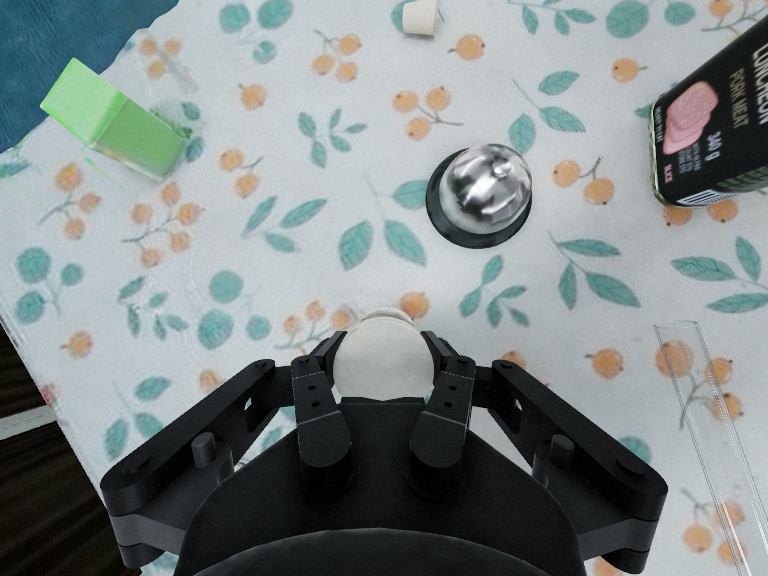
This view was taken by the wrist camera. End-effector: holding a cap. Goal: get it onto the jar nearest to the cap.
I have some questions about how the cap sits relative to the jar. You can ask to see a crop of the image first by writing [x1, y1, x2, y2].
[300, 260, 470, 430]
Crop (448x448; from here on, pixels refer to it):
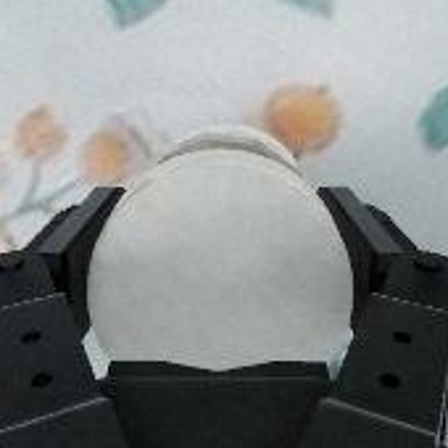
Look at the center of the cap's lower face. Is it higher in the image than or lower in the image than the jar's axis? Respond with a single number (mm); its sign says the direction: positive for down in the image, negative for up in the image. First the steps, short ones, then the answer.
Leading end at (220, 269), jar at (218, 237)
Gap along the axis ≈ 4.2 mm
Pushed straight on, it lands at (221, 264)
Its miss has a component of 26.8 px down in the image
Scale that way ≈ 4.37 px/mm
Offset = 26.8 / 4.37 = 6.1 mm
So: 6.1
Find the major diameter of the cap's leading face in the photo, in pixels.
245 px
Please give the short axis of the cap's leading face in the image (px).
236 px
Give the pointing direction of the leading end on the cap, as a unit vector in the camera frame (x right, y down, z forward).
[0.01, -0.08, 1.00]
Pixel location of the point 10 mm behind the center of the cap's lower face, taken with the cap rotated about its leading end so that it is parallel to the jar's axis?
(217, 283)
